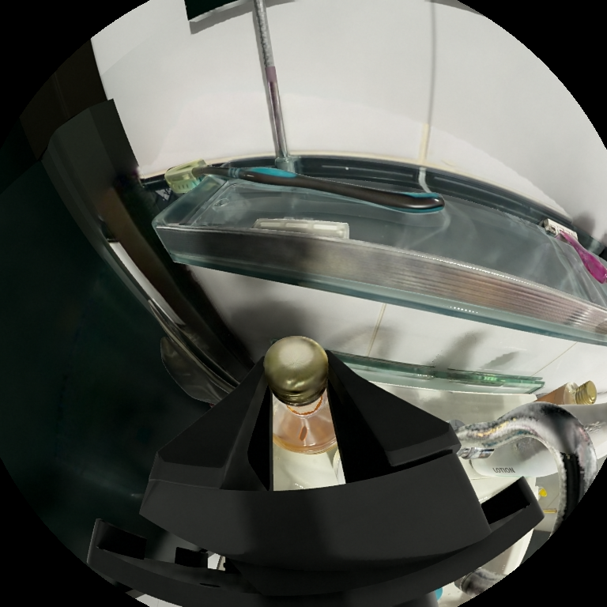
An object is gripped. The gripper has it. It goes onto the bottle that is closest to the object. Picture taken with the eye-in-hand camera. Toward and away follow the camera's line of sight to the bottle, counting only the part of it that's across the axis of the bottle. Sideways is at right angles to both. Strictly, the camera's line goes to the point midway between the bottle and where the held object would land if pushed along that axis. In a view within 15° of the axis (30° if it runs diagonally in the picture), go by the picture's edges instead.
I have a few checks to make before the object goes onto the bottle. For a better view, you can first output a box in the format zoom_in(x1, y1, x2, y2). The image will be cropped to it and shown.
zoom_in(250, 330, 350, 430)
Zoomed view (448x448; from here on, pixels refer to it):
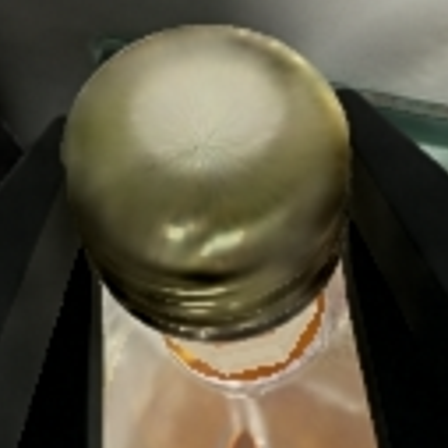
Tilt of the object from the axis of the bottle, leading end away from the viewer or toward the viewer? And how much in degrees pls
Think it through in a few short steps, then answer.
If it were straight, the object would be seen about 19° from end-on
It's seen about 21° from end-on
Its rear end leans 21 - 19 = 2° away from the viewer, so its leading end points toward the viewer
So: Toward, 2°
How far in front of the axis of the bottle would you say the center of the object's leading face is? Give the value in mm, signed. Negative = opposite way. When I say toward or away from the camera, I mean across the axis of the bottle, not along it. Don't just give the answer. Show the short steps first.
Leading end at [216, 217], bottle at [229, 274]
Gap along the axis ≈ 32.4 mm
Pushed straight on, it lands at [243, 289]
Its miss has a component of 18.6 px toward the viewer
Scale that way ≈ 6.89 px/mm
Offset = 18.6 / 6.89 = 2.7 mm
So: 2.7
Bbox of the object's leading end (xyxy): [86, 102, 346, 343]
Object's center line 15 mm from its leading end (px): [210, 162]
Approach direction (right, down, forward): [0.10, 0.59, 0.80]
